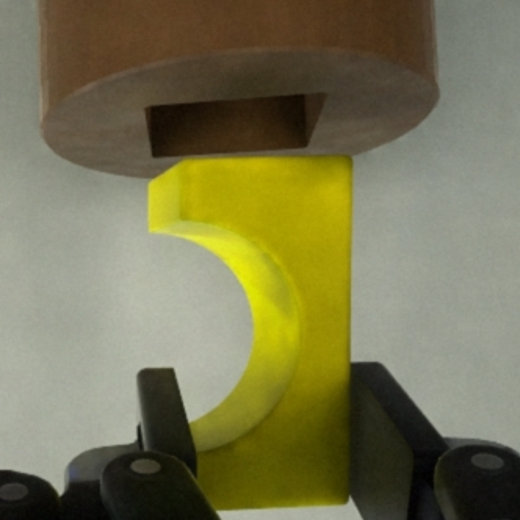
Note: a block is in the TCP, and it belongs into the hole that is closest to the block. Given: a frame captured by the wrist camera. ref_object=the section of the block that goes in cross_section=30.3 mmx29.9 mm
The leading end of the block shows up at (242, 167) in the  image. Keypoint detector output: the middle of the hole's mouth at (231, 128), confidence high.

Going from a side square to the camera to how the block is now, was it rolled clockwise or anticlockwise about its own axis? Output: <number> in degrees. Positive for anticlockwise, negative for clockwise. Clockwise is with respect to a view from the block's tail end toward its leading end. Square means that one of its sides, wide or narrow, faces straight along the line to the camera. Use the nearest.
-17
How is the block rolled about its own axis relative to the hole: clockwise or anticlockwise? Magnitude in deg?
13 deg clockwise
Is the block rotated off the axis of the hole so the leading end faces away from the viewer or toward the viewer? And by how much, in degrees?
8 deg toward
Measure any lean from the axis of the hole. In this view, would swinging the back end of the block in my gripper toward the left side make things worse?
Yes
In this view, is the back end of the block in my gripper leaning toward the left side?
Yes
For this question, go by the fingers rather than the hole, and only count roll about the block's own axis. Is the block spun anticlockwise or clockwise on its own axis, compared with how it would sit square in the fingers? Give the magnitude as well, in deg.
7 deg clockwise
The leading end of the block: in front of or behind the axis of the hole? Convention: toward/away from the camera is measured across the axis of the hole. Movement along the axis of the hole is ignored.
In front
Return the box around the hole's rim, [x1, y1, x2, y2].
[144, 91, 330, 158]
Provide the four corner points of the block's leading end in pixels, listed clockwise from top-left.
(147, 179), (181, 156), (355, 153), (294, 176)
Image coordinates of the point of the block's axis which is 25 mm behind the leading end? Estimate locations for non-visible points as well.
(244, 304)
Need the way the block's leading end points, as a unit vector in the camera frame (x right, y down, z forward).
[-0.03, -1.00, -0.08]
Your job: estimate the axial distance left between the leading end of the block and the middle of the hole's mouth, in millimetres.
11
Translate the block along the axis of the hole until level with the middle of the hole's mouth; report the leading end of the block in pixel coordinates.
(240, 105)
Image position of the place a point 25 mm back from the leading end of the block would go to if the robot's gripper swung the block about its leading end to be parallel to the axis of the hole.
(248, 303)
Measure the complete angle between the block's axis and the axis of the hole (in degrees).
9
